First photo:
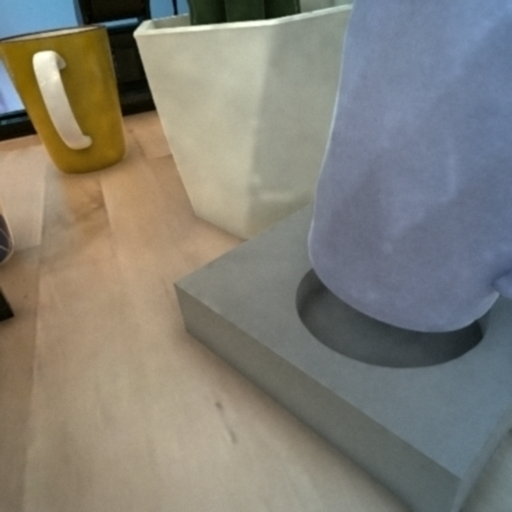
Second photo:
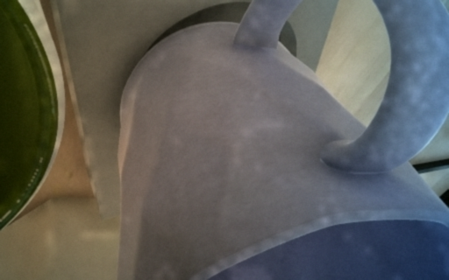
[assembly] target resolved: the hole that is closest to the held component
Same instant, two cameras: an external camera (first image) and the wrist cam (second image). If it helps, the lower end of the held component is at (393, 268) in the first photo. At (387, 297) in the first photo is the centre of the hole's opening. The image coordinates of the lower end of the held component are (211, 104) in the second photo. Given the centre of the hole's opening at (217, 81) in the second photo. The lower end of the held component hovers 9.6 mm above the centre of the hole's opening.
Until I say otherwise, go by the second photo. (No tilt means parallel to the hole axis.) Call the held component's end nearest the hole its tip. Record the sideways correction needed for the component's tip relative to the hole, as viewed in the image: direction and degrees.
Left, 4°
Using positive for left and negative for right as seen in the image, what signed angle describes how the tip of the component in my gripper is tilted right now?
-4°
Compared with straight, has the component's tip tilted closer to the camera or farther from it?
Farther from the camera.
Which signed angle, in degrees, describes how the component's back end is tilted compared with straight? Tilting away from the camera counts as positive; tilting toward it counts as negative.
-15°
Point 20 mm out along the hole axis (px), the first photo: (390, 254)
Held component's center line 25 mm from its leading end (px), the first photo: (417, 213)
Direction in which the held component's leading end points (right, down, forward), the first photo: [-0.17, 0.80, 0.57]
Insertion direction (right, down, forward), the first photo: [0.11, 0.83, 0.55]
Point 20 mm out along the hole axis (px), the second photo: (237, 115)
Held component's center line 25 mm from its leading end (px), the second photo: (228, 142)
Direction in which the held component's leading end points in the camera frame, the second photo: [-0.25, -0.60, 0.76]
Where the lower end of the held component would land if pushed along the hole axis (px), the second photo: (202, 87)
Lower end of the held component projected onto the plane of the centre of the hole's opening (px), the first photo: (391, 287)
